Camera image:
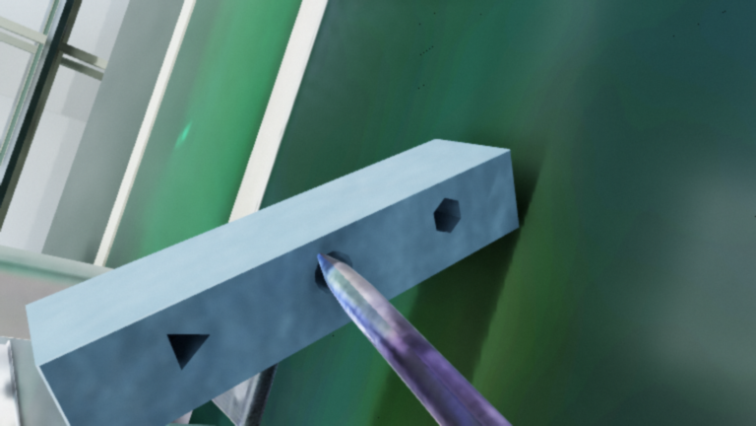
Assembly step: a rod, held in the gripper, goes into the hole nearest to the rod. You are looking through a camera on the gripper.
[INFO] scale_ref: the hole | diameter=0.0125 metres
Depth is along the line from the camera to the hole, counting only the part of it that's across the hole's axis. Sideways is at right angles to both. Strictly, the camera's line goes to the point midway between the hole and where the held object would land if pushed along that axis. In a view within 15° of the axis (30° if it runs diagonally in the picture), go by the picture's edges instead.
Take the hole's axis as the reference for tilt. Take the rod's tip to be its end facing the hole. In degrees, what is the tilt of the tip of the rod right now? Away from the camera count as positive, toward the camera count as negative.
+2°

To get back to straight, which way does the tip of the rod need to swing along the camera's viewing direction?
Toward the camera

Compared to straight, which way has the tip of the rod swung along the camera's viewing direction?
Away from the camera

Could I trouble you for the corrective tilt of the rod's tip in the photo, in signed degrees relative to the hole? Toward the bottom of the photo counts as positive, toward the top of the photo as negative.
+10°

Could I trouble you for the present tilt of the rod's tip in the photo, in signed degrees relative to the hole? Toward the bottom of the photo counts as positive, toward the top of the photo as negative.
-10°

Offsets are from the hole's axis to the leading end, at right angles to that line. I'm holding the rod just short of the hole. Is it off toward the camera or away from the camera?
It's off toward the camera.

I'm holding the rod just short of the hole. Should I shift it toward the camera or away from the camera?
I should shift it away from the camera.

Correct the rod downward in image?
Yes

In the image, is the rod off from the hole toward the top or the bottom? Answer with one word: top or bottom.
top

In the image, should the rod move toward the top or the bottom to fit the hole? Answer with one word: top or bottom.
bottom
